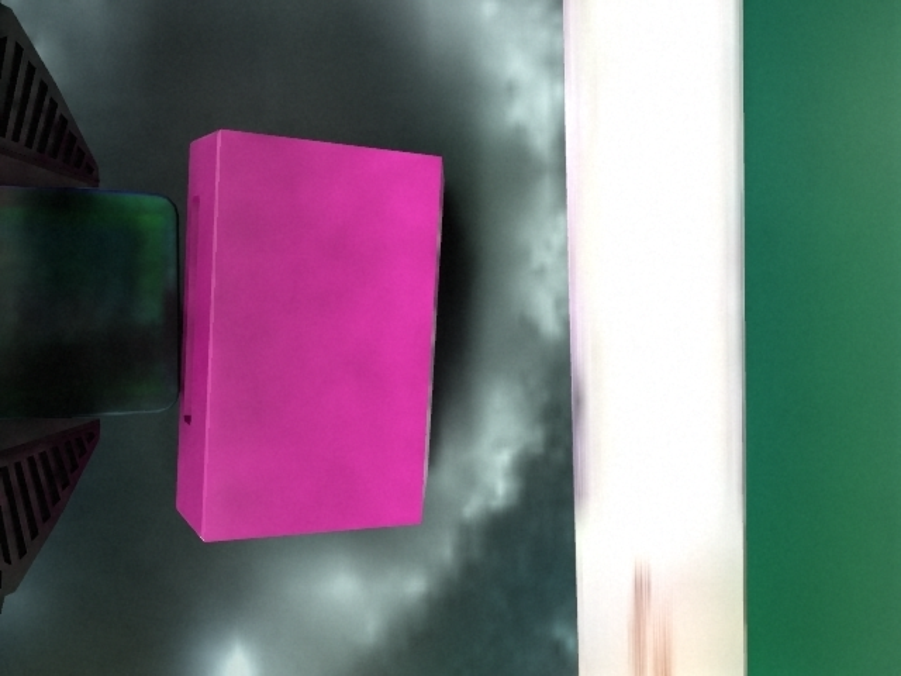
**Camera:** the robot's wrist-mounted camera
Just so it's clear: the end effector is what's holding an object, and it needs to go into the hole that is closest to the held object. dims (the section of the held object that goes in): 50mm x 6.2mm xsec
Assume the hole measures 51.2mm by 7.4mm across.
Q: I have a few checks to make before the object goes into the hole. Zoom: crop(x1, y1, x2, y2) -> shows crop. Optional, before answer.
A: crop(0, 110, 450, 560)
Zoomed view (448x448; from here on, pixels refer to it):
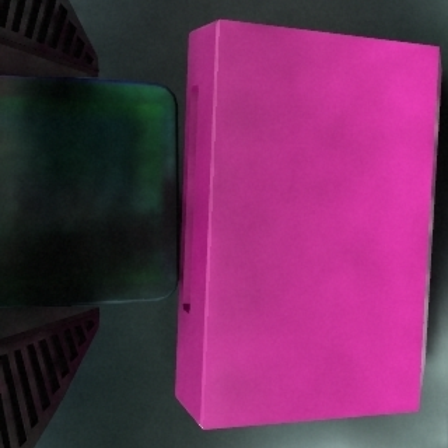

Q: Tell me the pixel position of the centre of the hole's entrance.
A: [190, 199]

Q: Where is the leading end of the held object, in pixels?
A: [176, 192]

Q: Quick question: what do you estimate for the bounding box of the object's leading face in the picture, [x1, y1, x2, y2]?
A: [172, 91, 179, 293]

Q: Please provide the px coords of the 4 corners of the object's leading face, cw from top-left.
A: [172, 93], [178, 91], [179, 293], [173, 290]

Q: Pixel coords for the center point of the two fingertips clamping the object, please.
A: [41, 192]

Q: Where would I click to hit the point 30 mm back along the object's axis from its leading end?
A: [36, 192]

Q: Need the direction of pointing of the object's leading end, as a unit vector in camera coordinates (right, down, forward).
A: [0.87, -0.01, 0.49]

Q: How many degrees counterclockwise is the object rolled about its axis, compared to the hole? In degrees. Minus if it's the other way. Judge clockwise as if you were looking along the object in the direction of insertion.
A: 3

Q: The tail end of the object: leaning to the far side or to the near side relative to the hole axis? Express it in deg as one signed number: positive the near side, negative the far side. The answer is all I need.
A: 1

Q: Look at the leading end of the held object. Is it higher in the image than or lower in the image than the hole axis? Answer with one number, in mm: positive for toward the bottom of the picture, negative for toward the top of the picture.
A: -1

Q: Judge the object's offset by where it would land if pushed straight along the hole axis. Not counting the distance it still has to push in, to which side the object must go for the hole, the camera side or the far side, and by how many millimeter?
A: To the camera side, 9 mm.

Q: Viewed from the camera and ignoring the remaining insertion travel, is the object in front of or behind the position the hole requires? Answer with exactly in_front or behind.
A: behind

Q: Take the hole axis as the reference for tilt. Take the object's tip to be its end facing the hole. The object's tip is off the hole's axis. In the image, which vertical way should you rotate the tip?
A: Down

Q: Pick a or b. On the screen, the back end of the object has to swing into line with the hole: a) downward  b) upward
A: b
